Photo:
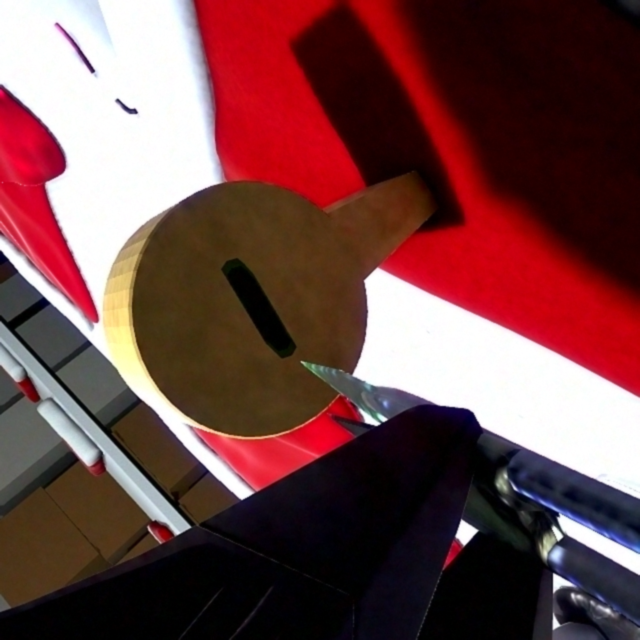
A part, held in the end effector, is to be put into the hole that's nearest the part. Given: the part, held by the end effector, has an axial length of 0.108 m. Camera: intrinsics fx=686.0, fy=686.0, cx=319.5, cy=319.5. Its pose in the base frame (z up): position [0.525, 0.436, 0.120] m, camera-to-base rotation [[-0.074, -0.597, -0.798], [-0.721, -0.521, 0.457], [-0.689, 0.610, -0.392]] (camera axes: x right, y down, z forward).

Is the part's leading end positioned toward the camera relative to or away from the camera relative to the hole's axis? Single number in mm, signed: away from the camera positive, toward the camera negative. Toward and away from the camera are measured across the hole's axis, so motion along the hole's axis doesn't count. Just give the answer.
9

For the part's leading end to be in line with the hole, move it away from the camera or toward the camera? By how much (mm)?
Toward, 9 mm

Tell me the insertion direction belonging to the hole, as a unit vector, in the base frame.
[-0.68, 0.73, 0.00]

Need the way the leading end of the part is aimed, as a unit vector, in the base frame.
[-0.59, 0.79, -0.14]

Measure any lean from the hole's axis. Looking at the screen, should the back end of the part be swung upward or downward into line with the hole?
upward

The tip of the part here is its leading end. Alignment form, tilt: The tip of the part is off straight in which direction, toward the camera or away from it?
The tip is off straight by 2° away from the camera.

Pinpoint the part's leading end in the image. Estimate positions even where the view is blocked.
(313,387)

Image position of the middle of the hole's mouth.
(259,309)

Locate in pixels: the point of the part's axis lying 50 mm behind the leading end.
(454,466)

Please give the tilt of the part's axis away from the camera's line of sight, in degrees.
29°

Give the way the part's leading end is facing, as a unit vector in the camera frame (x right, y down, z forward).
[-0.43, -0.15, 0.89]

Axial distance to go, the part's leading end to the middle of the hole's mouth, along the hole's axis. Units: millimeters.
8 mm

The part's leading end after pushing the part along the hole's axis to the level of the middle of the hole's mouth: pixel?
(295,385)
